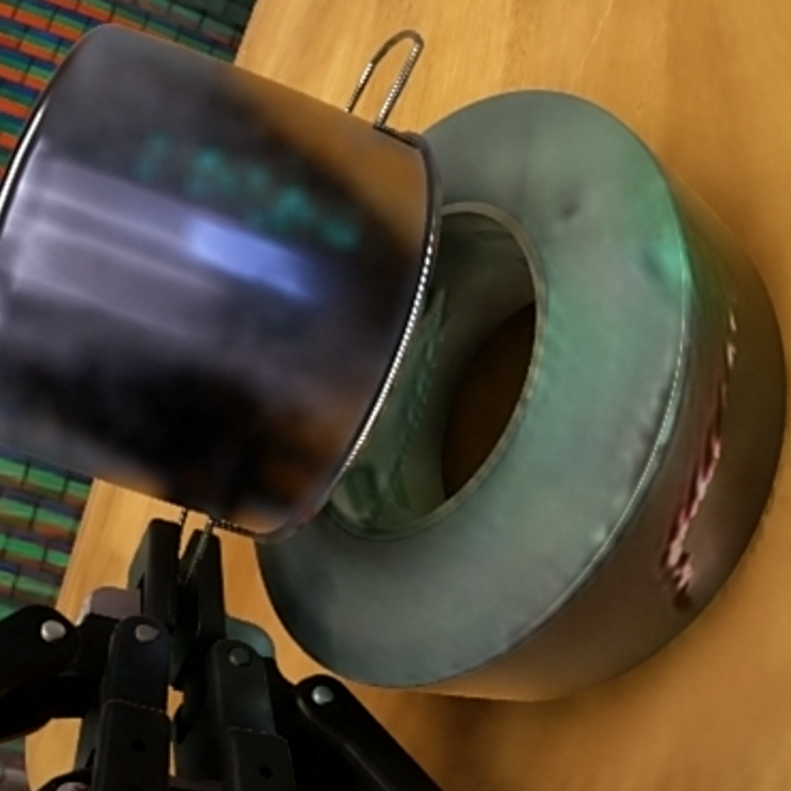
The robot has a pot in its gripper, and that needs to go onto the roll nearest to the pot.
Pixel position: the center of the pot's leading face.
[327, 333]

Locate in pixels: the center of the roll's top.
[408, 363]

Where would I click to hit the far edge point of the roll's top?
[288, 311]

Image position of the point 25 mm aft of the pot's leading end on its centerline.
[221, 292]

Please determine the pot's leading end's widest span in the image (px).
438

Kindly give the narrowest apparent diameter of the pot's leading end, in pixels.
130

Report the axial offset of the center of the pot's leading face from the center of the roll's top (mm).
18.9

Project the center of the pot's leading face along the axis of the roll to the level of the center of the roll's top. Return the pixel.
[393, 362]

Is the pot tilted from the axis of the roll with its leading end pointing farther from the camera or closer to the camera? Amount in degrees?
12 degrees closer

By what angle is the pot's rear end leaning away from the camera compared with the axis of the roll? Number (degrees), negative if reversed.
12

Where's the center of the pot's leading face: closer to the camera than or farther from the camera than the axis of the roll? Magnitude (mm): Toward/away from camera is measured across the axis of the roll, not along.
5.6 mm farther

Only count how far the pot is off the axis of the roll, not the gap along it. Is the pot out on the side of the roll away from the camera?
Yes

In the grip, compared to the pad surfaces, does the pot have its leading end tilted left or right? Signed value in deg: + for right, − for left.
87
